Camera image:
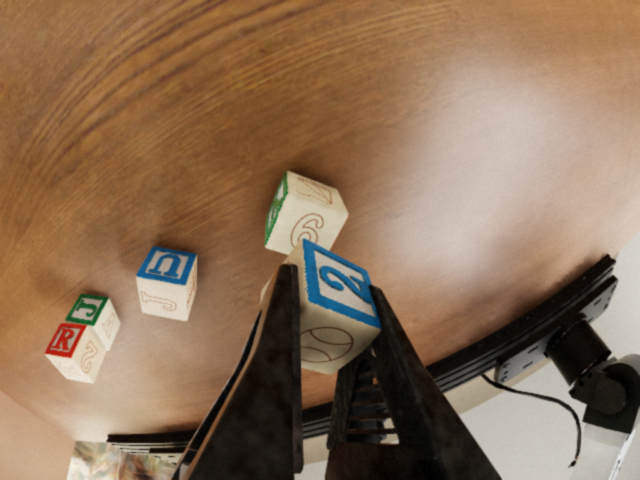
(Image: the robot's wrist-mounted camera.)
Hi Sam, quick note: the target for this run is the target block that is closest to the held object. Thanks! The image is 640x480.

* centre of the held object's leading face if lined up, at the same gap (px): [312, 269]
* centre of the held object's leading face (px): [313, 280]
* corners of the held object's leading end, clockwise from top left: [302, 234], [368, 269], [322, 315], [259, 290]
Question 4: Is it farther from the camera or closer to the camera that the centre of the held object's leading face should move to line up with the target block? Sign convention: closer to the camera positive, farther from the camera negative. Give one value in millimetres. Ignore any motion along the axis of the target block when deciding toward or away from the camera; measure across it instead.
5
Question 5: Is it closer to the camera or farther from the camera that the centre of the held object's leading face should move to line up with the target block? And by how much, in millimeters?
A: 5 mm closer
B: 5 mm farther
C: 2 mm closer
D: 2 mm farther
A
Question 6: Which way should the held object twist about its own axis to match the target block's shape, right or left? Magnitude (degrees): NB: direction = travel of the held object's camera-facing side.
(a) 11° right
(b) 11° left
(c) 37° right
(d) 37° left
b
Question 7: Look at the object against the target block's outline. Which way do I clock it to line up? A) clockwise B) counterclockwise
B
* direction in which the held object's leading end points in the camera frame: [-0.10, -0.56, 0.82]
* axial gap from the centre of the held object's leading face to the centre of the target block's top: 27 mm
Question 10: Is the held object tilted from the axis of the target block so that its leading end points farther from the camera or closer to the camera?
closer
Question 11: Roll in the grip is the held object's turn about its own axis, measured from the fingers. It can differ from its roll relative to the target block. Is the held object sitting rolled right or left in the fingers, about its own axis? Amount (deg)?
12° right
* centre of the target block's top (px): [306, 231]
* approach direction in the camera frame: [-0.13, -0.53, 0.84]
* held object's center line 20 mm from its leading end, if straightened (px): [320, 319]
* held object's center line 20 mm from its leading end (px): [318, 321]
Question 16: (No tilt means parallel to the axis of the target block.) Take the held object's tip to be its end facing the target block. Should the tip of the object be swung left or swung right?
It should be swung left.
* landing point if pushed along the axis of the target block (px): [306, 242]
